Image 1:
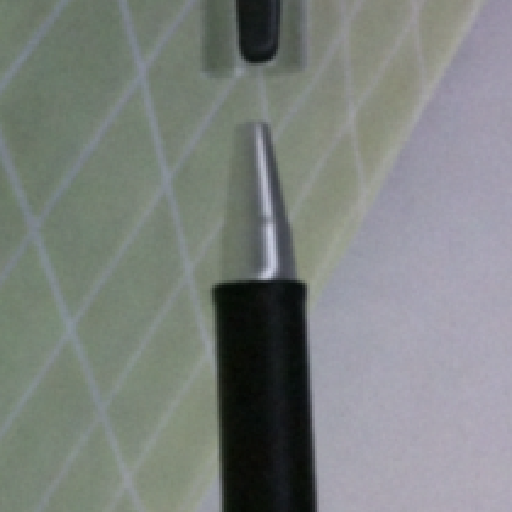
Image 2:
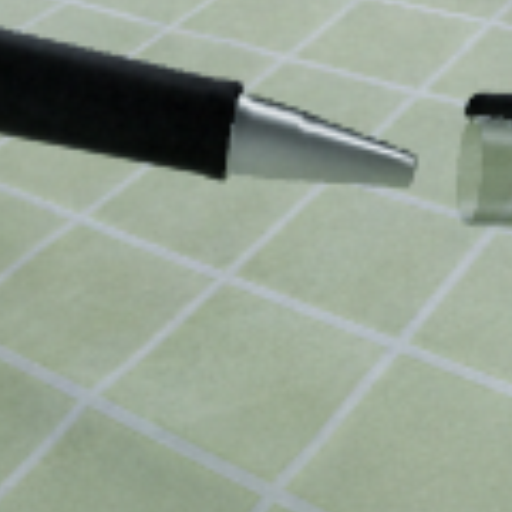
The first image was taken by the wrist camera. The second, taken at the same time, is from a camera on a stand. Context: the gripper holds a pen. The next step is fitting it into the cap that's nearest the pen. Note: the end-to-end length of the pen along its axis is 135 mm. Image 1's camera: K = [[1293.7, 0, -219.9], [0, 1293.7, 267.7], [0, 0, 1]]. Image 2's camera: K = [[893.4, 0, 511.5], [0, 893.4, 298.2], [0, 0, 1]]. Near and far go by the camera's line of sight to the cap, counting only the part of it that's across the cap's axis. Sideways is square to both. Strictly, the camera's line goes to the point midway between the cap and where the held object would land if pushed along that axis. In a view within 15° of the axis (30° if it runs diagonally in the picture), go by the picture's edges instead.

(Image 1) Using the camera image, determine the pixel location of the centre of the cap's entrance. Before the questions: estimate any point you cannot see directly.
(253, 72)
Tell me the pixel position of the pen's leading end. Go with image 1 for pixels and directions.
(250, 124)
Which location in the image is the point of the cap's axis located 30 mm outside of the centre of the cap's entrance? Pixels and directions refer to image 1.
(257, 386)
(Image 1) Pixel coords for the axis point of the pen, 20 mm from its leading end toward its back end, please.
(260, 333)
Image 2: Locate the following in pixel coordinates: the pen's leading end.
(413, 171)
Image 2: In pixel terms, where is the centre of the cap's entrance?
(468, 171)
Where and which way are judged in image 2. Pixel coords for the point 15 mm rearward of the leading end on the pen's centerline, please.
(239, 133)
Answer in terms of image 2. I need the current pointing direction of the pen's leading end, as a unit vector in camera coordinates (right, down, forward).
[0.95, 0.18, 0.24]
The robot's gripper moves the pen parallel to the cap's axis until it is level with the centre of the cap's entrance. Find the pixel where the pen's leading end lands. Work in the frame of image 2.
(468, 175)
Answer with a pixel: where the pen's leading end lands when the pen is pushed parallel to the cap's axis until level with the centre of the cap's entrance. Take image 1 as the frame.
(250, 72)
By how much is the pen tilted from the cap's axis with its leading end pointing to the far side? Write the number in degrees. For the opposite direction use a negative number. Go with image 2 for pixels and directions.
-3
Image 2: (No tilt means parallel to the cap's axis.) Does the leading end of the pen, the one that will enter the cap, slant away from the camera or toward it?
toward
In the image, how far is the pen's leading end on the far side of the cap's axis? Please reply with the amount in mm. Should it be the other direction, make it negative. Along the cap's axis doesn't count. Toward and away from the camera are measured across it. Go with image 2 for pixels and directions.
0
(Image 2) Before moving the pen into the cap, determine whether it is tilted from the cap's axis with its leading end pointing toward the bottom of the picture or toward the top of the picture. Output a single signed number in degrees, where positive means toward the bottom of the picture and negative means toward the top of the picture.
8
